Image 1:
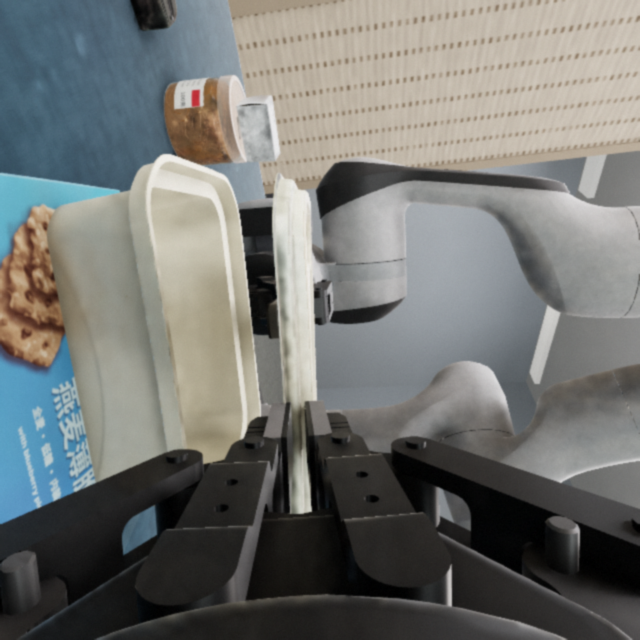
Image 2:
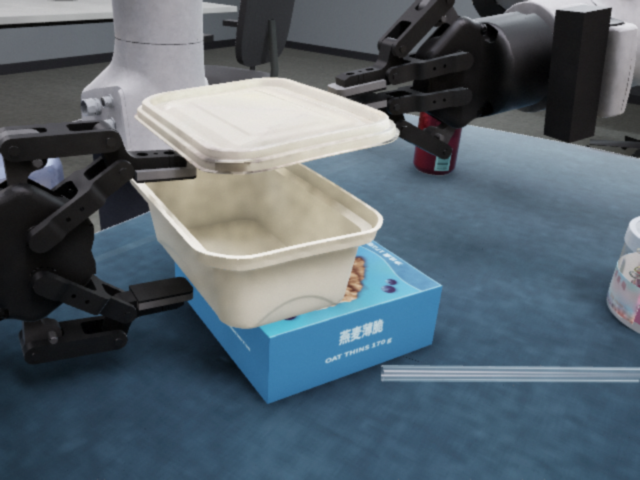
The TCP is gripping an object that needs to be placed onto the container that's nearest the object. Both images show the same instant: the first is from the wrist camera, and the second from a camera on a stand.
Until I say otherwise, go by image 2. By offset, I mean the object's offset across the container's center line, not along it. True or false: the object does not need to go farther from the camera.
True

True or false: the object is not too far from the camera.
False

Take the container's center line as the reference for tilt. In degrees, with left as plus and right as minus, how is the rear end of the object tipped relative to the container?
+6°

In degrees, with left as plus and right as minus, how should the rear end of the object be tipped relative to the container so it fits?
-6°

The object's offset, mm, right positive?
7 mm

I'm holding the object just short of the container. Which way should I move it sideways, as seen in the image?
Left.
